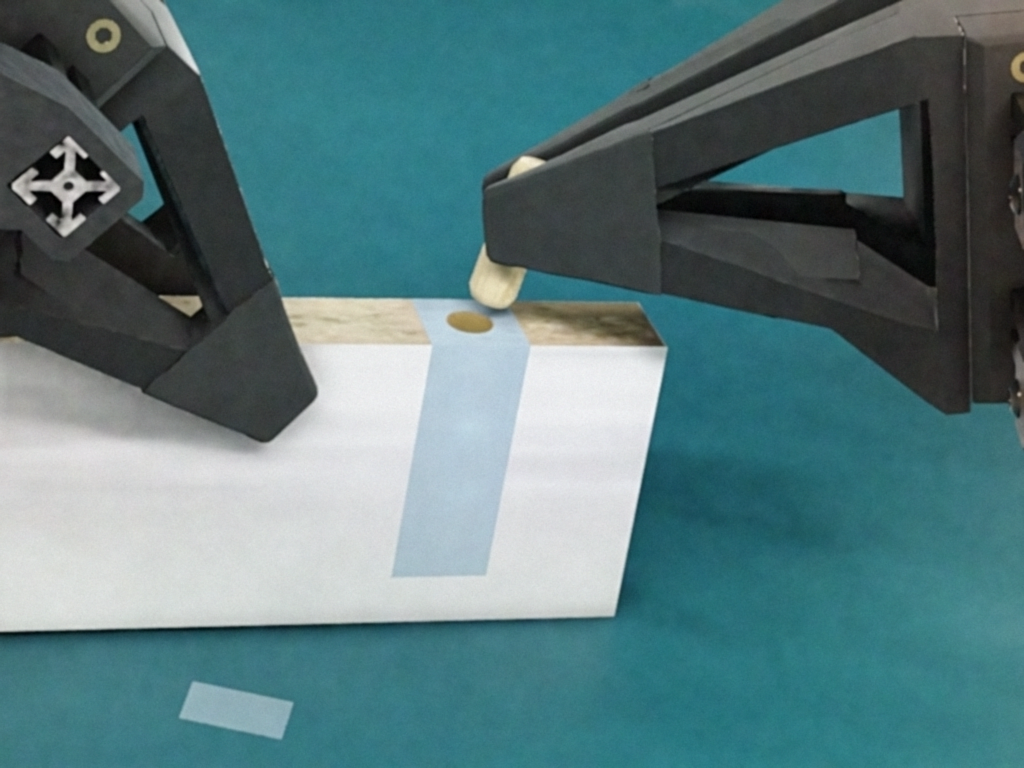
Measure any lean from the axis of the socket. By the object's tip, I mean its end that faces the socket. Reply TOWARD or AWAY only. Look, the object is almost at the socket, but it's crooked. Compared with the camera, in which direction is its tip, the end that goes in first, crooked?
TOWARD
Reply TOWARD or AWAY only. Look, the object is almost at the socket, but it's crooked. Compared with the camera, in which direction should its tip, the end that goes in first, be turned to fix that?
AWAY
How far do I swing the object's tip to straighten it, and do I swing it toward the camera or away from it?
6°, away from the camera
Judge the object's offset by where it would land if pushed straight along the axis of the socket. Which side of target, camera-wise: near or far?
Far.
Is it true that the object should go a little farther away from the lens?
No
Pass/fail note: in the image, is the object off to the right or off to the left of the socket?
Off to the right
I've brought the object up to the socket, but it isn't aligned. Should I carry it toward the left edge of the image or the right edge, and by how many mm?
The left edge, 3 mm
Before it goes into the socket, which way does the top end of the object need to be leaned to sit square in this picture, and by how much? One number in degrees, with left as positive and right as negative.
11°
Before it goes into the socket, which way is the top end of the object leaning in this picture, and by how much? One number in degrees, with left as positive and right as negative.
-11°
